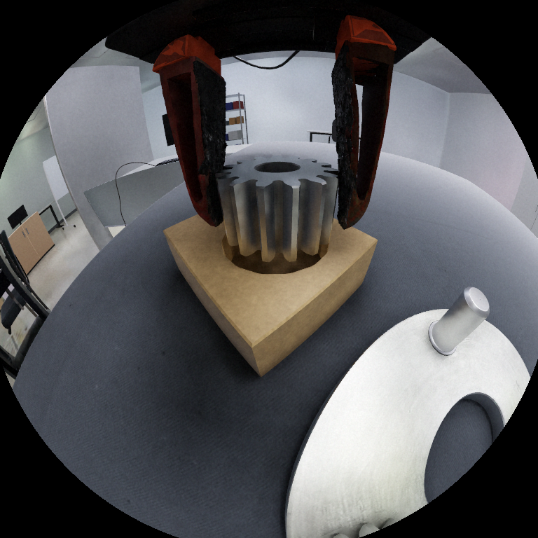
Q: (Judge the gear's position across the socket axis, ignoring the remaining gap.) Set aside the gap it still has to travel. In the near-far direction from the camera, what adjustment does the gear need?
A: Move it nearer the camera.
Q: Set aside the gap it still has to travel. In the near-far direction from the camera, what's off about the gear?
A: It's too far from the camera.
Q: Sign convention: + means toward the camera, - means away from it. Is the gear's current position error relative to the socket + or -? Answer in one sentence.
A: The error is -.
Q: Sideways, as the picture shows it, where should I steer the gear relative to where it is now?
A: Further left
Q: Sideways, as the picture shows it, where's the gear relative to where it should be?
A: Too far right
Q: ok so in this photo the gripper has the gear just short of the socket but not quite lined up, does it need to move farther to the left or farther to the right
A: farther to the left
